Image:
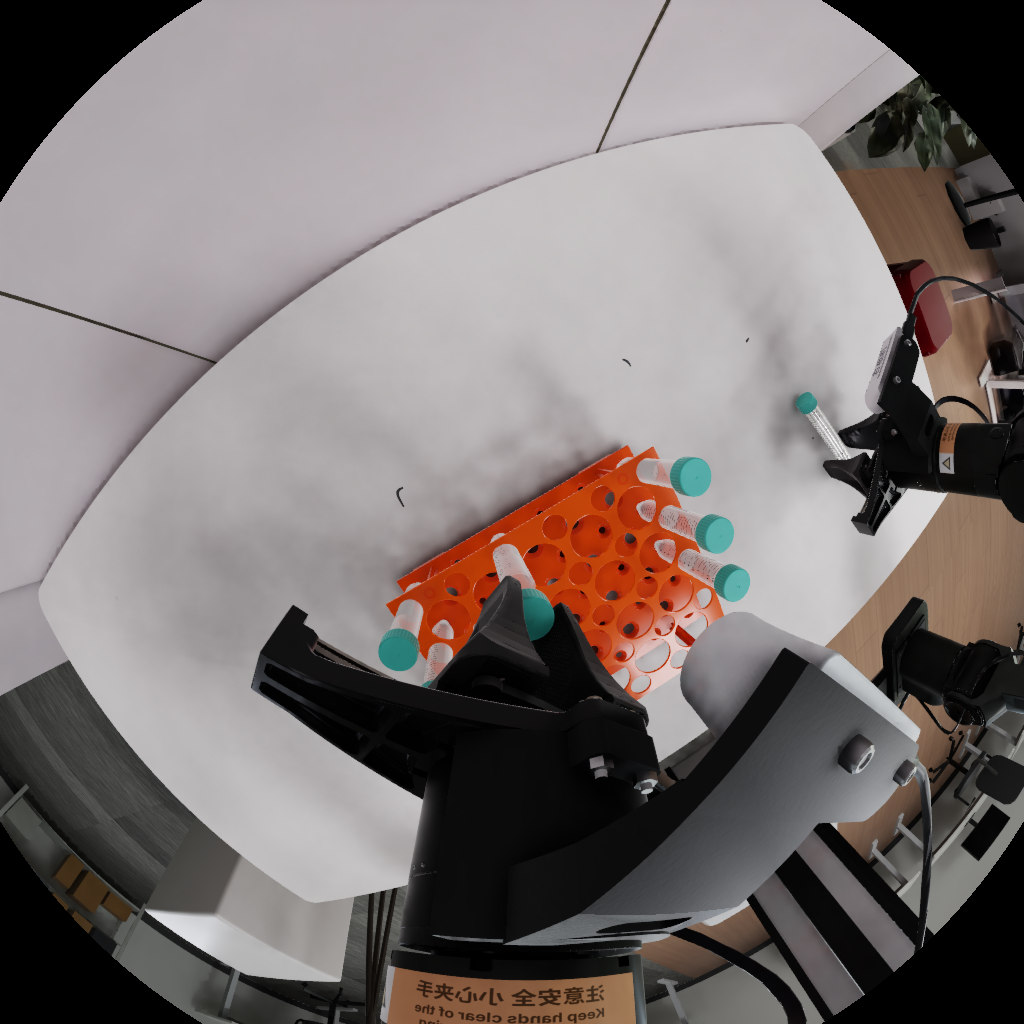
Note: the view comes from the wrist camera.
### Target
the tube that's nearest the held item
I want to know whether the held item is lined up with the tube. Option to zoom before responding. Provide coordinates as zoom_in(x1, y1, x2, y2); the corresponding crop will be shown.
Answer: zoom_in(480, 560, 580, 660)
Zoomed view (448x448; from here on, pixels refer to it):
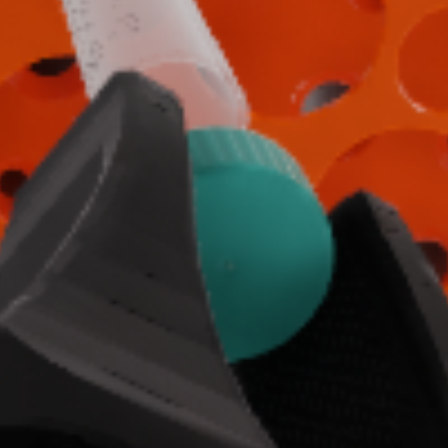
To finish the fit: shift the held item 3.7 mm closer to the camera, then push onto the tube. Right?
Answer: Yes. It's already straight, so go ahead.
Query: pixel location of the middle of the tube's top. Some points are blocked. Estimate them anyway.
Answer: (174, 123)
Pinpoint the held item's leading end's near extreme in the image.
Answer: (175, 132)
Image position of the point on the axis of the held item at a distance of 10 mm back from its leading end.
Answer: (227, 264)
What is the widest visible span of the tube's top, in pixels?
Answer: 151
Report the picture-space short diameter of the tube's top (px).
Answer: 140
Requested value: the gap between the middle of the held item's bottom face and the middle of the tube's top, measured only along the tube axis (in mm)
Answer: 21.0
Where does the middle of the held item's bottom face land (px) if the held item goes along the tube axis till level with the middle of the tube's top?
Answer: (183, 153)
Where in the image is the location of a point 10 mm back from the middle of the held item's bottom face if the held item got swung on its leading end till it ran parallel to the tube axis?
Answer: (225, 264)
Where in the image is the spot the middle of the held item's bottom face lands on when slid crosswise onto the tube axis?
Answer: (201, 193)
